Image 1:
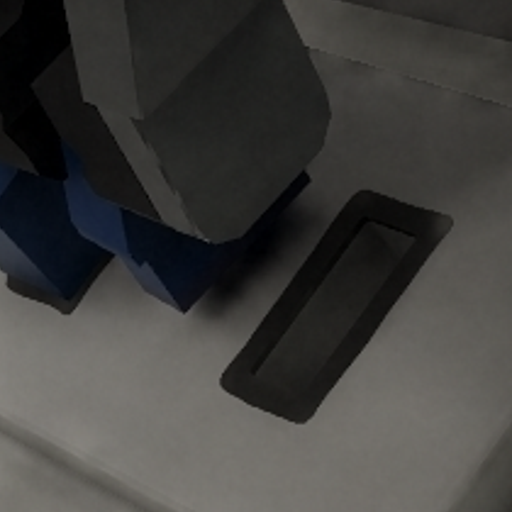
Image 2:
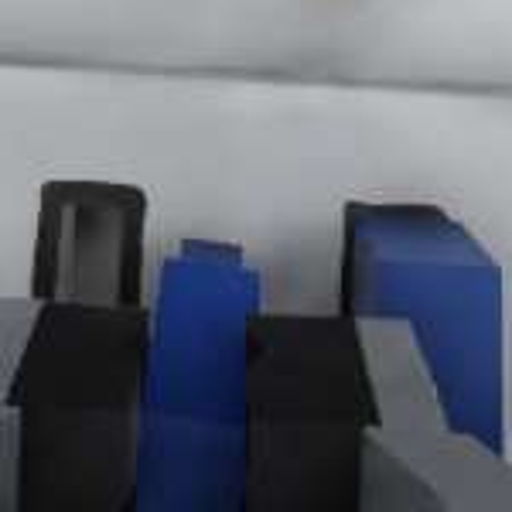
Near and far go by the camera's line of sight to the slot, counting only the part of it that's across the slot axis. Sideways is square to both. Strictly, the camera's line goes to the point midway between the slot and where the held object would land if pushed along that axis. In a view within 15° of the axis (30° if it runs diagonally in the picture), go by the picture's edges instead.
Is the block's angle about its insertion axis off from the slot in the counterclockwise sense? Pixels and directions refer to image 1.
No.

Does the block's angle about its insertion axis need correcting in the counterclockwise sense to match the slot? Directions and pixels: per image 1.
Yes.

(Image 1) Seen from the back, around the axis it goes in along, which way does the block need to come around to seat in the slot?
Counterclockwise

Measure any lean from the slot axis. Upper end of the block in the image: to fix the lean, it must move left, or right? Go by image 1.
left

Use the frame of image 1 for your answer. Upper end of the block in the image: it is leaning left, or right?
right

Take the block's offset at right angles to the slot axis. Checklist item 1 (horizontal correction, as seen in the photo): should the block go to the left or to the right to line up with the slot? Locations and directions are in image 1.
Right

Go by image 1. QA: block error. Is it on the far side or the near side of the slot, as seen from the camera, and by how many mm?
Far side, 13.1 mm

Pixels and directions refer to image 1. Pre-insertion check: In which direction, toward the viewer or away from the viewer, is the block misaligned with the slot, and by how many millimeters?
Away from the viewer, 13.1 mm

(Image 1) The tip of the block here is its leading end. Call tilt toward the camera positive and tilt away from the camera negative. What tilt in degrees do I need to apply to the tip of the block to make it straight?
-2°

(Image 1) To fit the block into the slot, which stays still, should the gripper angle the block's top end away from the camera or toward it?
Angle the top end 2 degrees toward the camera.

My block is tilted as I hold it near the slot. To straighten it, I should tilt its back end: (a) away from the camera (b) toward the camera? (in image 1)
b
